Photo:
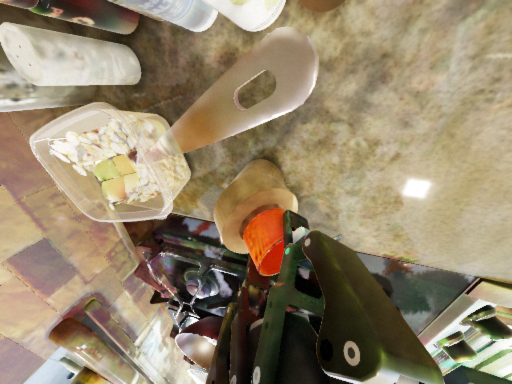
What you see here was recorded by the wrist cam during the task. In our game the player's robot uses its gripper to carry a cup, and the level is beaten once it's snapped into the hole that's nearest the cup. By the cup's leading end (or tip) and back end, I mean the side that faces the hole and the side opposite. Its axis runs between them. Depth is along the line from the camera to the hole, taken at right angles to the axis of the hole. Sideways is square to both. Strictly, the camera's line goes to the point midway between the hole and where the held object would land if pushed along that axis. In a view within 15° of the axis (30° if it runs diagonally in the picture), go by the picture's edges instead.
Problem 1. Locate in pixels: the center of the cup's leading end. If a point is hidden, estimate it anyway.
[265, 227]
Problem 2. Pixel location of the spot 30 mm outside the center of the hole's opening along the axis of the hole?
[278, 246]
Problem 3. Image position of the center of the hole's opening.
[263, 224]
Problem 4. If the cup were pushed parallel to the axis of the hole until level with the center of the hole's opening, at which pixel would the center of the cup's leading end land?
[262, 222]
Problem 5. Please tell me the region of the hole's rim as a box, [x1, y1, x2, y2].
[239, 203, 285, 242]
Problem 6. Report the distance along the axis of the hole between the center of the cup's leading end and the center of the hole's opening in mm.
6.7 mm
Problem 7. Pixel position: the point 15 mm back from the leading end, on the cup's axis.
[273, 238]
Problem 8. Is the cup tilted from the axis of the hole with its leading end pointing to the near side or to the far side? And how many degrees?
near side, 1 degree
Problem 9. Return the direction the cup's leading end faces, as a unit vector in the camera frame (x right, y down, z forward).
[-0.45, -0.55, 0.70]
